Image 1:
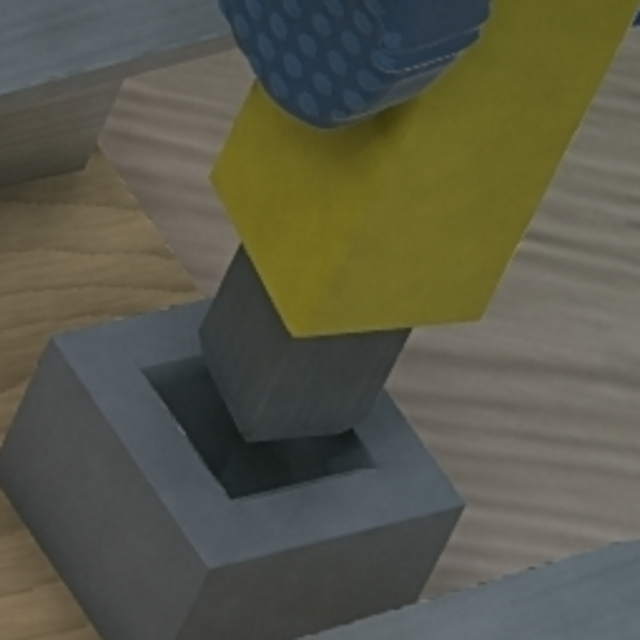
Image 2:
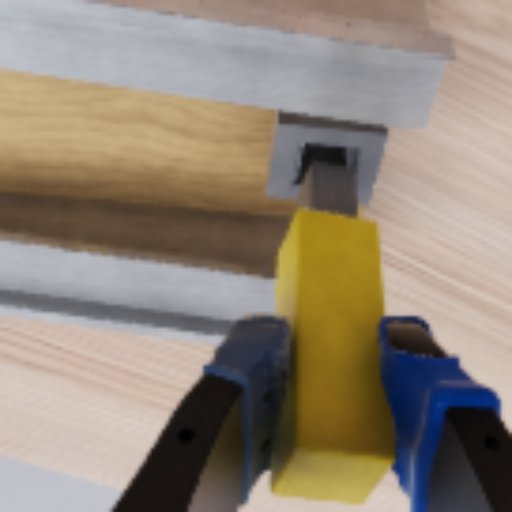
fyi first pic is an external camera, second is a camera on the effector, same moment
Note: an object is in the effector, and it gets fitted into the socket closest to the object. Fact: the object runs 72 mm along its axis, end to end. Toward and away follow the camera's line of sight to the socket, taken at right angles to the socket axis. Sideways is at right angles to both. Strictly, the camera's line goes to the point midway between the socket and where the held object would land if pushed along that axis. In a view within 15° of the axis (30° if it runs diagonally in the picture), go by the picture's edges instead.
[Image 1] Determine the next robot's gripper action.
Roll the object 8° anticlockwise, as seen from its tail end. Then push it straight in.
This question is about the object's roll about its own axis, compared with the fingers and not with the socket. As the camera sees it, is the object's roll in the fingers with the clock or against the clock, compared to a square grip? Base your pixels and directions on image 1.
with the clock
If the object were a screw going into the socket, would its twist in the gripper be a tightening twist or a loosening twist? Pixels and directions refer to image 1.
It would be a tightening twist of 14 degrees.
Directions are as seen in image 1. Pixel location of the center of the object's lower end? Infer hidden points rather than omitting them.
[271, 397]
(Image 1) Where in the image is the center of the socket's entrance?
[259, 418]
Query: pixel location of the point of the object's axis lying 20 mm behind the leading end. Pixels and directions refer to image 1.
[348, 241]
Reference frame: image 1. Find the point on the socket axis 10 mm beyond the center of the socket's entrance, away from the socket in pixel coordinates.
[296, 341]
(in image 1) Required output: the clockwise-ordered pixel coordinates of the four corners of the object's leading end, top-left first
[194, 356], [301, 347], [349, 439], [241, 449]
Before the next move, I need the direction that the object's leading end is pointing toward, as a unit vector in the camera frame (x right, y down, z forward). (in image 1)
[-0.28, 0.64, 0.71]
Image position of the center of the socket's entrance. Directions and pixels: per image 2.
[325, 167]
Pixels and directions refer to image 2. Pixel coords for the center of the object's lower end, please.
[326, 175]
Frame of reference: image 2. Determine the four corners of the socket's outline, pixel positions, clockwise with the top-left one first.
[300, 144], [359, 149], [349, 188], [293, 183]
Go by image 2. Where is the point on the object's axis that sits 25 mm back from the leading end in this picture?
[327, 260]
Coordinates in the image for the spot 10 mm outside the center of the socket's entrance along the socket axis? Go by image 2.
[326, 198]
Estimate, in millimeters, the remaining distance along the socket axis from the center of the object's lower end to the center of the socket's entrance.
2.8 mm
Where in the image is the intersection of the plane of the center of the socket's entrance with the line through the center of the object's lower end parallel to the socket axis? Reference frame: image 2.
[326, 167]
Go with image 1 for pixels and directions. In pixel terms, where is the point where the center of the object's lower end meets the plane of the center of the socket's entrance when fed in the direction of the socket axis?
[261, 419]
